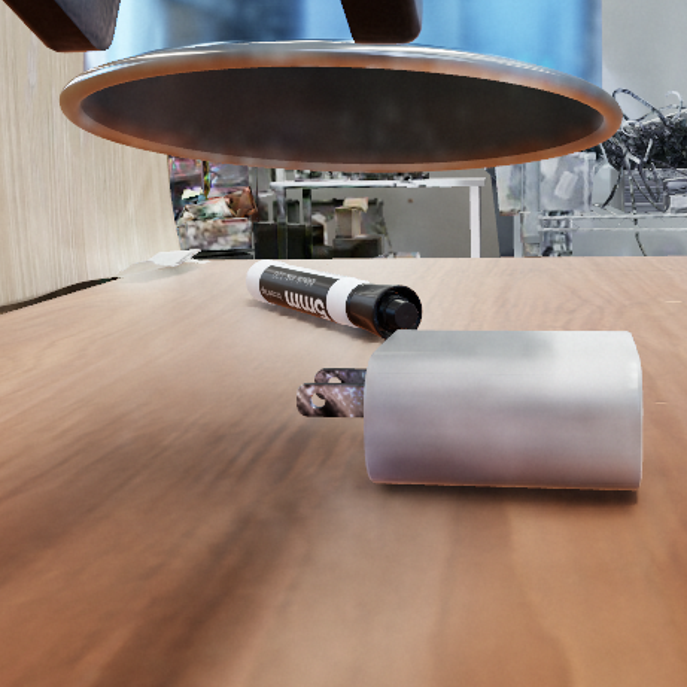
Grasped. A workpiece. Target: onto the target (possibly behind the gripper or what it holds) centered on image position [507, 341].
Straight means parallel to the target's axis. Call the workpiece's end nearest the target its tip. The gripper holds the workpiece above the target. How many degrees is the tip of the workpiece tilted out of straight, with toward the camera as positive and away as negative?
+9°
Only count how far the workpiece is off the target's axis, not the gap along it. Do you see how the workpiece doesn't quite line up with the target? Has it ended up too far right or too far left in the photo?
It's ended up too far left.
